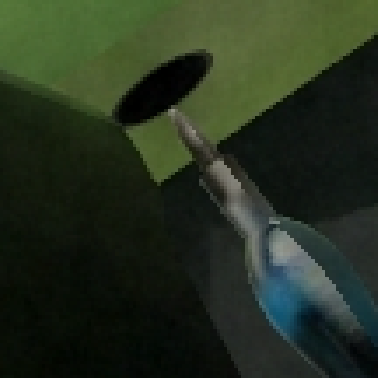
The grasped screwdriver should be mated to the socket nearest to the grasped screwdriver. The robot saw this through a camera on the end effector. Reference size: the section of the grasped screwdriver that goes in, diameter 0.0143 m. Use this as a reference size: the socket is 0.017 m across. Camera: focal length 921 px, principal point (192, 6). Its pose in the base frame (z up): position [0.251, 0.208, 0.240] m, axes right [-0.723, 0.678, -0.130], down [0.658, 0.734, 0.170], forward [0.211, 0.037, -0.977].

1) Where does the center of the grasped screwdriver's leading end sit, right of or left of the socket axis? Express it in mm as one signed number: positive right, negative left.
-0.6
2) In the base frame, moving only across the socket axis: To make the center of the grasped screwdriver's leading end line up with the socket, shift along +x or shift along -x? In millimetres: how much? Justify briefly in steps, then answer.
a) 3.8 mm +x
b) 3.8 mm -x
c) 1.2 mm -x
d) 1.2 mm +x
Move right ≈ 0.6 mm, along [-0.95, 0.14, -0.28]
Move farther from the camera ≈ -2.0 mm, along [0.31, 0.42, -0.85]
x: 0.6 × -0.95 + -2.0 × 0.31 = -1.2 mm
=> c
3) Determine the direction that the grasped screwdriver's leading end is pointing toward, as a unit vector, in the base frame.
[0.01, -0.94, -0.35]
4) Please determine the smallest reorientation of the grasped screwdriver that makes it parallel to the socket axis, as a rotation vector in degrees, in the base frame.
[6, 0, 0]
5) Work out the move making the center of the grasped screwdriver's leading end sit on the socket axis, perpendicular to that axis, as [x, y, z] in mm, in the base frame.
[-1.2, -0.8, 1.5]
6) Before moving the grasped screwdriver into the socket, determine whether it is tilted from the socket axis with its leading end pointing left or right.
Left
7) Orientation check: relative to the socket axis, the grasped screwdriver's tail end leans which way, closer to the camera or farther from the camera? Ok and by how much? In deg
Farther, 5 degrees
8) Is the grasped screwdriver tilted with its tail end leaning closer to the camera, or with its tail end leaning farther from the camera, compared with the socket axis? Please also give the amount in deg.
Farther, 5 degrees
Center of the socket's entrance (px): (162, 90)
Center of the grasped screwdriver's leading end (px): (171, 109)
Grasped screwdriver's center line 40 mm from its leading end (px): (334, 324)
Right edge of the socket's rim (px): (207, 58)
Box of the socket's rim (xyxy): [116, 54, 208, 124]
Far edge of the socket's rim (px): (173, 105)
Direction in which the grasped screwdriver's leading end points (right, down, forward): [-0.59, -0.74, 0.31]
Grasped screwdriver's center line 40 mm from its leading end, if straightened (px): (326, 330)
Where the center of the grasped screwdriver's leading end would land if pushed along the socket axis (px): (162, 96)
